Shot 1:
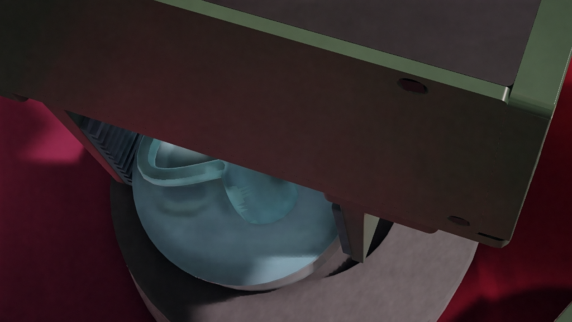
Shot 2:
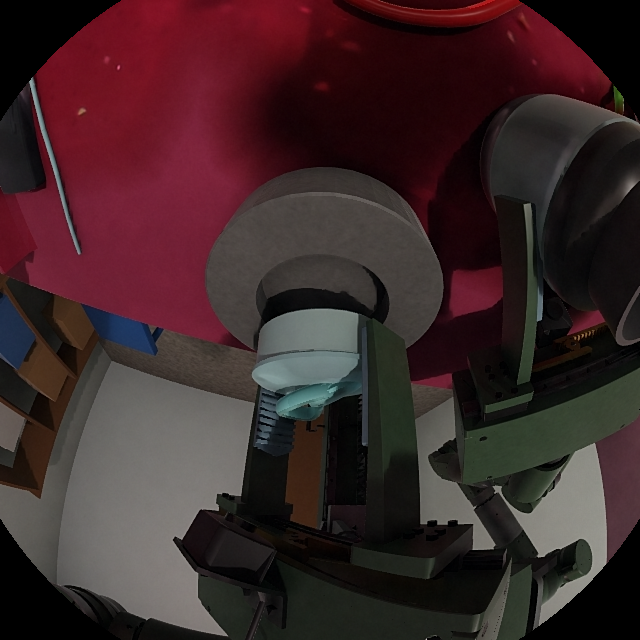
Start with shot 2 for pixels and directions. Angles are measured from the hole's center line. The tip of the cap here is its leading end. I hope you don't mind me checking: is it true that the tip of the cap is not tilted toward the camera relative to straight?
No
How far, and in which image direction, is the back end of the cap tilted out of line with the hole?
4° to the right
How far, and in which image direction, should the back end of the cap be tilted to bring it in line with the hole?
4° to the left
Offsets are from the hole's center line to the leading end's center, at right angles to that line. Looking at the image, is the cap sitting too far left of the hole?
No
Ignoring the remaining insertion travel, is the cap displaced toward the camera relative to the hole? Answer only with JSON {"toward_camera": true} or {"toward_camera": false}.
{"toward_camera": false}
